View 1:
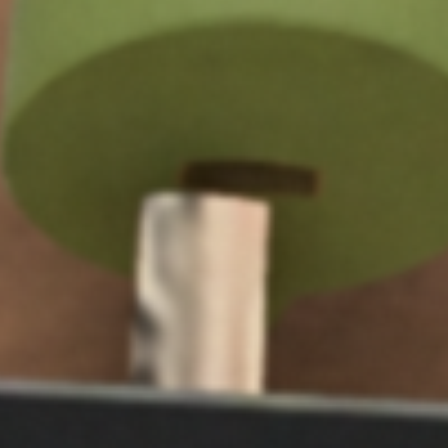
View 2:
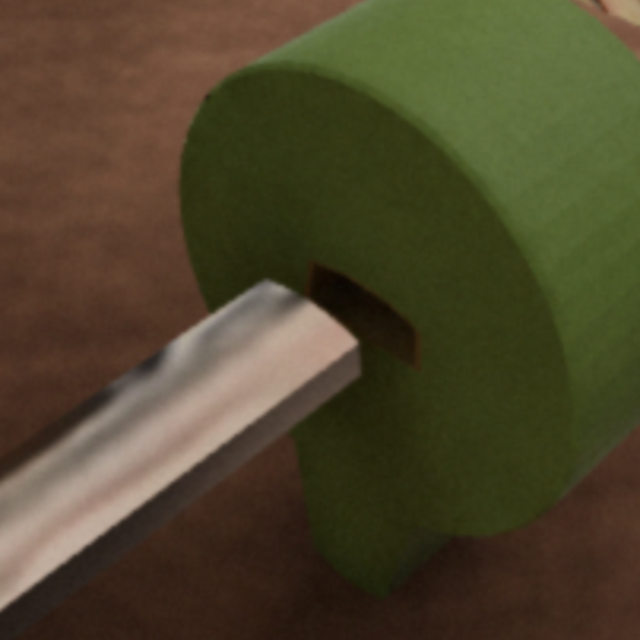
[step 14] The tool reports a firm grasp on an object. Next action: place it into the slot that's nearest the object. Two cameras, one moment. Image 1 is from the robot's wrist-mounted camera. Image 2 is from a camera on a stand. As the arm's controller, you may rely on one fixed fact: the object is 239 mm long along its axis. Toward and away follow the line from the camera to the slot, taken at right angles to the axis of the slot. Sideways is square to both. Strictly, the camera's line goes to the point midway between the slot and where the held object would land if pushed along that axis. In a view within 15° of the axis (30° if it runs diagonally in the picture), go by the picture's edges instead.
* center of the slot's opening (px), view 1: (250, 176)
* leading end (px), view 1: (204, 208)
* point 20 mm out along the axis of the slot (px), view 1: (245, 354)
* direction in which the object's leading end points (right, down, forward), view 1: [0.07, -0.91, 0.40]
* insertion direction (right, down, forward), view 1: [0.07, -0.91, 0.41]
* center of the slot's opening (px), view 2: (363, 310)
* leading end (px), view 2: (311, 321)
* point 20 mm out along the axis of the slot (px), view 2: (200, 428)
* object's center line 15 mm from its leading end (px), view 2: (188, 409)
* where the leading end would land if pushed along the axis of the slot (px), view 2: (328, 309)
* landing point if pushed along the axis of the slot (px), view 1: (205, 188)
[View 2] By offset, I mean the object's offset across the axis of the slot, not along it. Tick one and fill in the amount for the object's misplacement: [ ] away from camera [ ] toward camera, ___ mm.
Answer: Away from camera, 4.7 mm
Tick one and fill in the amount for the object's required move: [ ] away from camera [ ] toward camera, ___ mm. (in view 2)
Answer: Toward camera, 4.7 mm
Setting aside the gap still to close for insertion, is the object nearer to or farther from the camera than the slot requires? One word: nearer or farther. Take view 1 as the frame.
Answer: farther
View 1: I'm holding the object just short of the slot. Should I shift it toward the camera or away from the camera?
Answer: I should shift it toward the camera.
